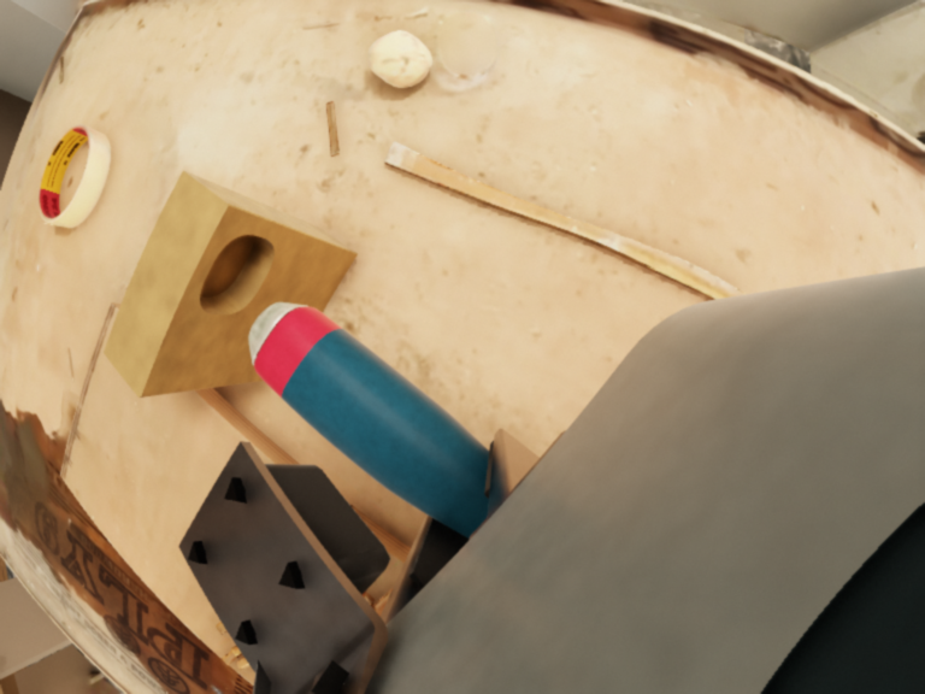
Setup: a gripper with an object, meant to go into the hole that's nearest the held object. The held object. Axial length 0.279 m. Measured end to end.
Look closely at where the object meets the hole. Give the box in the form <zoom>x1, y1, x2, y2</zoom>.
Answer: <zoom>90, 100, 530, 540</zoom>
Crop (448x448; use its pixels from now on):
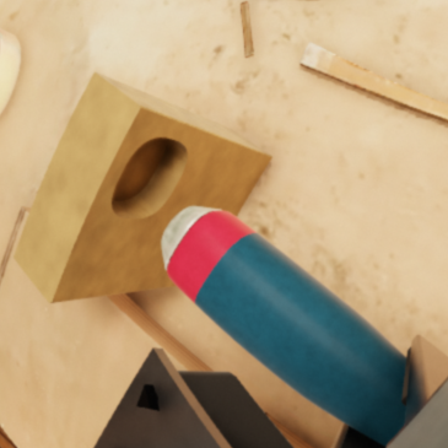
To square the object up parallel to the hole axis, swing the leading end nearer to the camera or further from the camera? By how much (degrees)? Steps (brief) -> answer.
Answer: If it were straight, the object would be seen about 59° from end-on
It's seen about 68° from end-on
Its rear end leans 68 - 59 = 9° further from the camera, so its leading end points nearer to the camera
=> 9° further
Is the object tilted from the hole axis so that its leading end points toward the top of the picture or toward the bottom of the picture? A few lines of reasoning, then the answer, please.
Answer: Leading end at (177, 224)
50 mm back along its center line: (283, 316)
If it were straight, that would be at (283, 310)
The difference has a component of 5.0 px toward the bottom of the picture
At about 3.02 px/mm, that's 5.0 / 3.02 = 1.7 mm
Its rear end leans asin(1.7 / 50) = 2° that way, so its leading end points toward the top of the picture
=> up
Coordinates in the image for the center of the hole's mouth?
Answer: (150, 179)
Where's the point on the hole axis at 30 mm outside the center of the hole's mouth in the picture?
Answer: (204, 223)
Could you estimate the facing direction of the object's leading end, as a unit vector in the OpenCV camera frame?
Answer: [-0.78, -0.62, 0.02]
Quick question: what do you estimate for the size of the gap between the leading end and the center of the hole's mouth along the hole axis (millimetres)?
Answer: 20.6
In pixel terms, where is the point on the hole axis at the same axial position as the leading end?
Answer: (186, 209)
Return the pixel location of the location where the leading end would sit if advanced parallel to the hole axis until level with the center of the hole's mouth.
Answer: (142, 194)
